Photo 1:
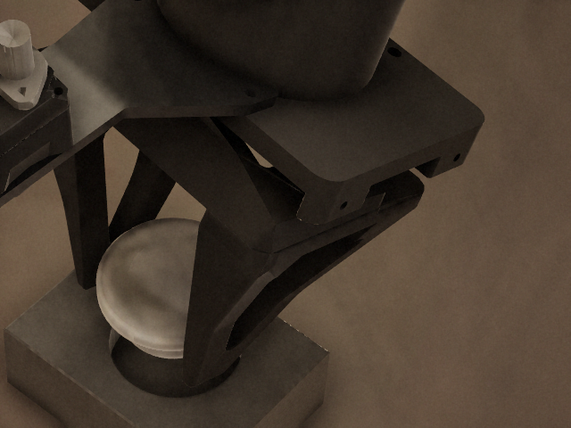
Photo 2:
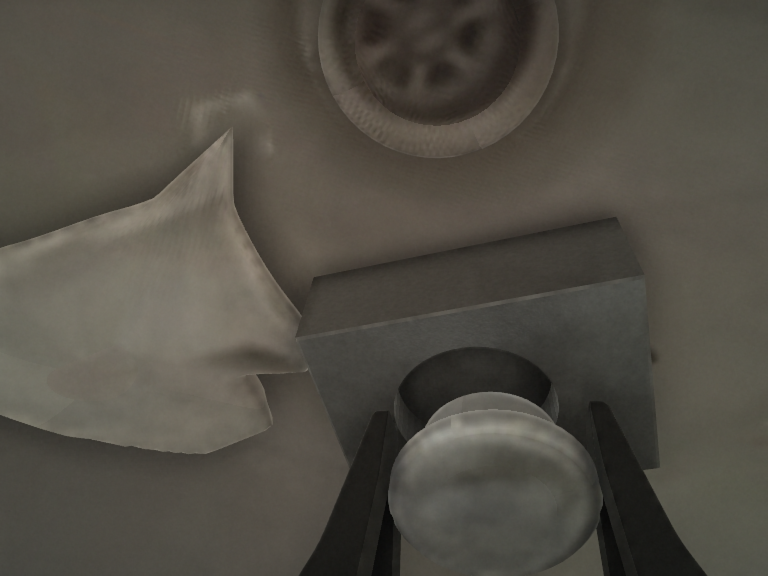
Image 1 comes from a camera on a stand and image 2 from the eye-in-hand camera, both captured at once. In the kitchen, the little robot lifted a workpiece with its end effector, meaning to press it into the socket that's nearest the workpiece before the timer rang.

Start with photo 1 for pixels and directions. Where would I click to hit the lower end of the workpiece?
[174, 312]
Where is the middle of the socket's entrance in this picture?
[176, 342]
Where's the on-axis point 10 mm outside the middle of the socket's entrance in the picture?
[176, 321]
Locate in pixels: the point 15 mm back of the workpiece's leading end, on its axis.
[173, 282]
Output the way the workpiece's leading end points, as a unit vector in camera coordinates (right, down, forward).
[-0.02, 0.59, 0.81]
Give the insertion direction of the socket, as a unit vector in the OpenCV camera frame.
[-0.06, 0.64, 0.77]
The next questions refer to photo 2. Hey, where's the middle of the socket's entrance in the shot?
[475, 411]
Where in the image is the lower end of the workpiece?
[490, 447]
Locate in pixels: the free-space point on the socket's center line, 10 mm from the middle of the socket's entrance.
[477, 443]
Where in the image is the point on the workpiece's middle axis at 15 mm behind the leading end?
[493, 498]
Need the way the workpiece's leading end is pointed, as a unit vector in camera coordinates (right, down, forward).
[0.10, -0.48, 0.87]
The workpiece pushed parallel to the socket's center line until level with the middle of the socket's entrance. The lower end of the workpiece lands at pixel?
[487, 416]
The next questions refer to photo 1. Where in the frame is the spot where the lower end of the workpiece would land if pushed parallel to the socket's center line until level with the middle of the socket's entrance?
[173, 333]
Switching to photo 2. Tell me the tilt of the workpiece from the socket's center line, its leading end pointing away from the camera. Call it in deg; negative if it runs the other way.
+4
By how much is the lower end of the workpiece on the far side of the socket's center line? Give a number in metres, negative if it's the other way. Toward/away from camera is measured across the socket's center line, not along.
+0.002
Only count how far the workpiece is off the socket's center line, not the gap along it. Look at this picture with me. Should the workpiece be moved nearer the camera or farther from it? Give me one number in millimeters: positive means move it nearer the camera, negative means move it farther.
+2 mm
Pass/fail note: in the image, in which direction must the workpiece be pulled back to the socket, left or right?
Left
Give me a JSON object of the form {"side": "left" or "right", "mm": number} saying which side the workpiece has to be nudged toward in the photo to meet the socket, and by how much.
{"side": "left", "mm": 3}
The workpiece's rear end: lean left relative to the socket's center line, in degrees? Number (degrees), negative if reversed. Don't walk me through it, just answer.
+1
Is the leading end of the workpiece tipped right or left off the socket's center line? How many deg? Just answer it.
right, 1°
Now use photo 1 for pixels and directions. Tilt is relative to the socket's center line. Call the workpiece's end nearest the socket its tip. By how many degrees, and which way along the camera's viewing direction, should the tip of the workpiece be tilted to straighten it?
3° toward the camera
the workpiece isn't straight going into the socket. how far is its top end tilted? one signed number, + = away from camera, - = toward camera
-3°
